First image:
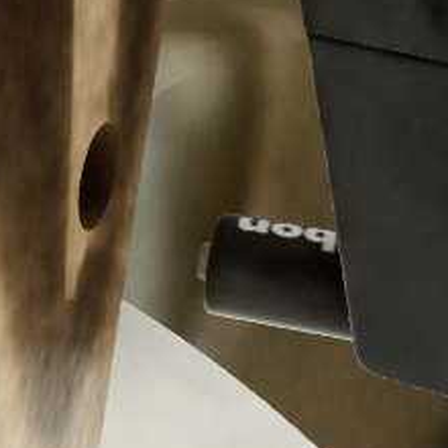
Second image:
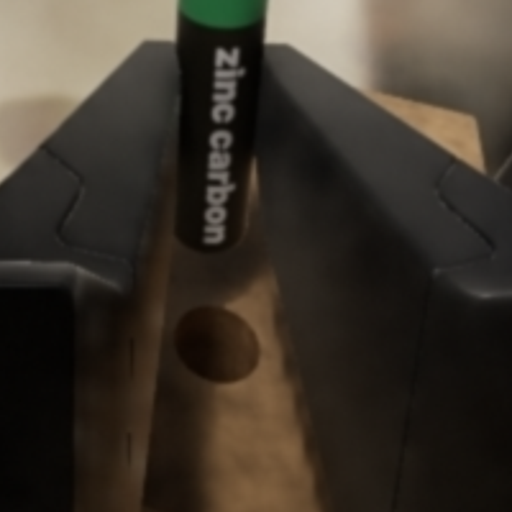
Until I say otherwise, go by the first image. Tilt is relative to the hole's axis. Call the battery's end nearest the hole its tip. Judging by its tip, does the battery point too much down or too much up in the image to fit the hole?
down
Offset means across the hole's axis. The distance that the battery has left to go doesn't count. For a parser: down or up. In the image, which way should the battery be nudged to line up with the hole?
up
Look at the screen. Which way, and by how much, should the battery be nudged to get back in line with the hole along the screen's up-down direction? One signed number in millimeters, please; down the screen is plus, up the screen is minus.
-6.1 mm
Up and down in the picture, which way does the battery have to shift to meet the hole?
Up
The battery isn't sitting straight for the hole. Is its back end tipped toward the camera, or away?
Away
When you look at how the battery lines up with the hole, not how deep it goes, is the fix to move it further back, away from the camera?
No
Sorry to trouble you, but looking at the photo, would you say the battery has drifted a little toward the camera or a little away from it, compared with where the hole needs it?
away
